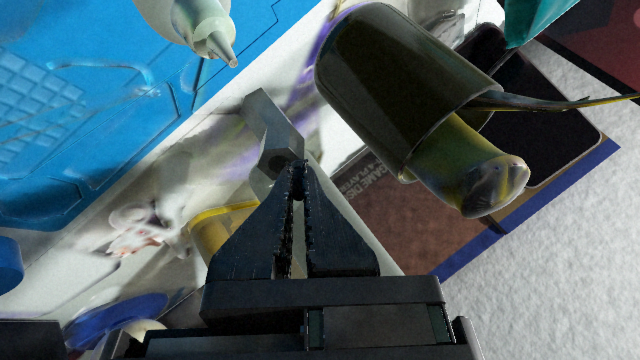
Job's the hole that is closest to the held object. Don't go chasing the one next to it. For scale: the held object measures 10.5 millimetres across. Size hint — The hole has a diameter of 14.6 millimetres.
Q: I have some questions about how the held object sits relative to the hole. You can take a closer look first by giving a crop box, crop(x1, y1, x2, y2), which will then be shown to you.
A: crop(240, 120, 350, 230)
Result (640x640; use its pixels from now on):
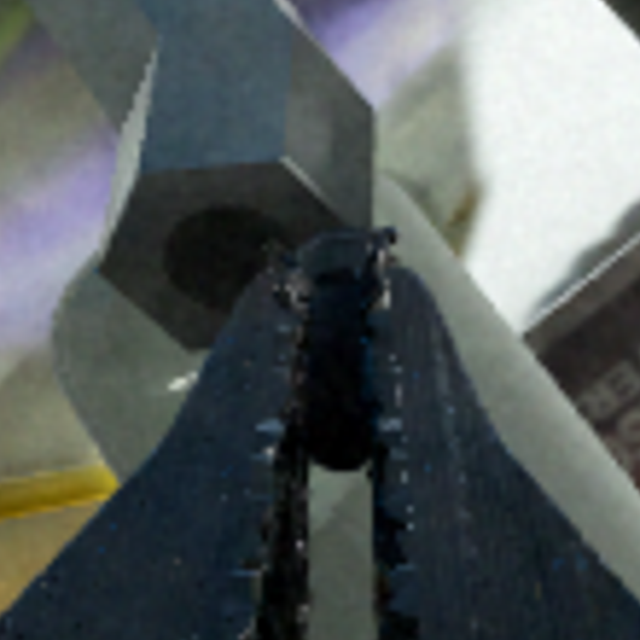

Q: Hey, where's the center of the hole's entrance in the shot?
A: (233, 260)

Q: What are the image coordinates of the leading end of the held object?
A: (346, 273)

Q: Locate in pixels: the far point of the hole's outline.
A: (231, 312)

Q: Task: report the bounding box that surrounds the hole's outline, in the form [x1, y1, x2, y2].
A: [162, 206, 303, 312]

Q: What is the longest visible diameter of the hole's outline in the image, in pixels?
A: 141 px

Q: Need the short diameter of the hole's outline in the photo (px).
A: 105 px

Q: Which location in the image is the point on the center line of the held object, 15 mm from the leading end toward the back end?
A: (342, 358)

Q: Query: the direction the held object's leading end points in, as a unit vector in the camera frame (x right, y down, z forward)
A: [-0.03, -0.55, 0.84]

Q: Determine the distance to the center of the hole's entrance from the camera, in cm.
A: 19.1 cm

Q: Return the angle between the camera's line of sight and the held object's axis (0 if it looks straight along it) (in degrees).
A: 31 degrees

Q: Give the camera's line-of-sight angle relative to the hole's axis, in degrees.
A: 41 degrees

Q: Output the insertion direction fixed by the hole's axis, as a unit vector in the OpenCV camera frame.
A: [-0.02, -0.69, 0.73]

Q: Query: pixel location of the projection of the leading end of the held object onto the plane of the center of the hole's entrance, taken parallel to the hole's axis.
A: (348, 207)

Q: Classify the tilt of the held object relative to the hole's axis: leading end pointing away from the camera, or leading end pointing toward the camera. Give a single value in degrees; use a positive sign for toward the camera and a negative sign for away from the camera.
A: -10

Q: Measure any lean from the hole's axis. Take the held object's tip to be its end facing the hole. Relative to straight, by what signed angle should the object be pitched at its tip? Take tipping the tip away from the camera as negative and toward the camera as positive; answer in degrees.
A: +10°

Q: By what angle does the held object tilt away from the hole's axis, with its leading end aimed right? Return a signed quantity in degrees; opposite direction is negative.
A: +1

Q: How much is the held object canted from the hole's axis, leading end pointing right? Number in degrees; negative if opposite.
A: +1

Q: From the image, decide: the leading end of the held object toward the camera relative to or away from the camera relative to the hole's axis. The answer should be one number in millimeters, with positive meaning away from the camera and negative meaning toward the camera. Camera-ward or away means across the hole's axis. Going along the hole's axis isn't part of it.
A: -8.3

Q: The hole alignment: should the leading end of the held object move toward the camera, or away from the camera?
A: away

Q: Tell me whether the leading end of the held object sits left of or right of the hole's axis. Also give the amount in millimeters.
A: right, 11.4 mm

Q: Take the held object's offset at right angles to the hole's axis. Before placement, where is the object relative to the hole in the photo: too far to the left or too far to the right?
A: It's too far to the right.
